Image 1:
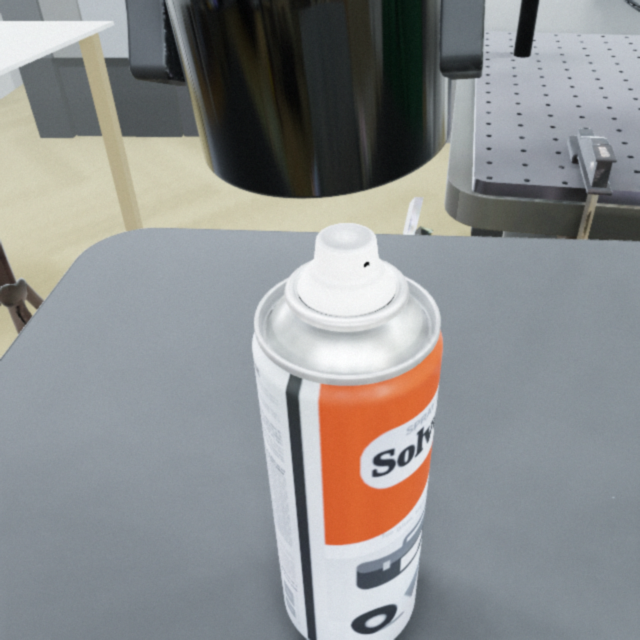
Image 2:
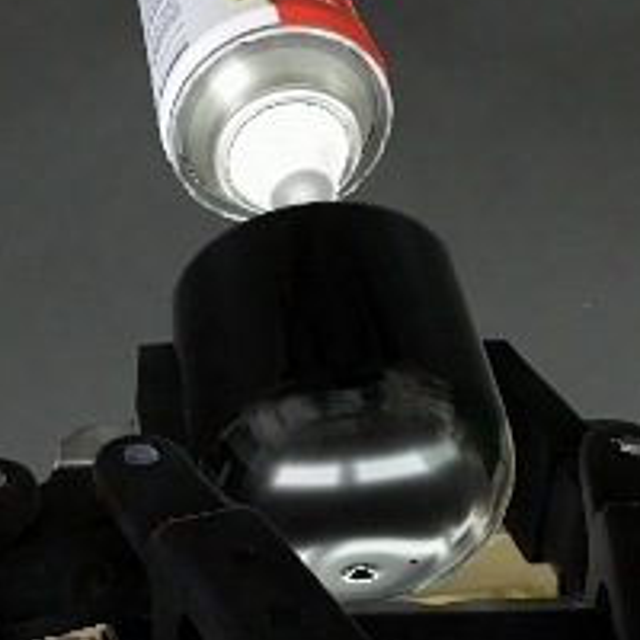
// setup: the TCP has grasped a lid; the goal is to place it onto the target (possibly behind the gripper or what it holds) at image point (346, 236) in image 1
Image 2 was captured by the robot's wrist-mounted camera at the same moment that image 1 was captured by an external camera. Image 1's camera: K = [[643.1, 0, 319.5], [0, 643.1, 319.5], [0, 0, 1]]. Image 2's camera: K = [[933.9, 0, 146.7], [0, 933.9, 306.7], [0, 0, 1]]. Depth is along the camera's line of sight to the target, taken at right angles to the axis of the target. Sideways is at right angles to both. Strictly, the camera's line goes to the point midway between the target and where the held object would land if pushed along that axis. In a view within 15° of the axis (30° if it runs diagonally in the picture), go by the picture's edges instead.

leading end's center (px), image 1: (325, 131)
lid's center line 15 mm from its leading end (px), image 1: (317, 62)
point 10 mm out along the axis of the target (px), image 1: (345, 199)
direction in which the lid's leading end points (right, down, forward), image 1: [0.11, 0.73, 0.67]
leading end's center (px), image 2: (312, 308)
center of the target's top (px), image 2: (302, 196)
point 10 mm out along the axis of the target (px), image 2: (312, 225)
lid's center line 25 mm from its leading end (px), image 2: (332, 419)
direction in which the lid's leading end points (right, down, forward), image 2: [-0.02, -0.74, 0.68]
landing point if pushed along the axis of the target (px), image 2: (283, 217)
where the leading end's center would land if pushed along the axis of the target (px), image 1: (328, 245)
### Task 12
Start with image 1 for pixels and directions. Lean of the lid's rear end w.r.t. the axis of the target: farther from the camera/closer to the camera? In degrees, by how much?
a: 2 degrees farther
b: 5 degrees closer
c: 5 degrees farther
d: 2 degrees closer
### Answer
b
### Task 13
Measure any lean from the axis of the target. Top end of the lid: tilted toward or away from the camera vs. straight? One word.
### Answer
toward
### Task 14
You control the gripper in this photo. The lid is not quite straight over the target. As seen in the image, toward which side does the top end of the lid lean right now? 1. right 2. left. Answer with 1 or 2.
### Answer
2
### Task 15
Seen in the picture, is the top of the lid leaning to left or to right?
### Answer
left
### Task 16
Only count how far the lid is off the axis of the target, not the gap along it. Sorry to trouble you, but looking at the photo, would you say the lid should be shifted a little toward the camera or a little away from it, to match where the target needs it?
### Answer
away
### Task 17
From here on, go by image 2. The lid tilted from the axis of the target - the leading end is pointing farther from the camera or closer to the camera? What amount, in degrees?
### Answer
4 degrees closer
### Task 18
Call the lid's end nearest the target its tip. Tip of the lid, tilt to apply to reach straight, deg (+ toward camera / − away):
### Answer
-4°
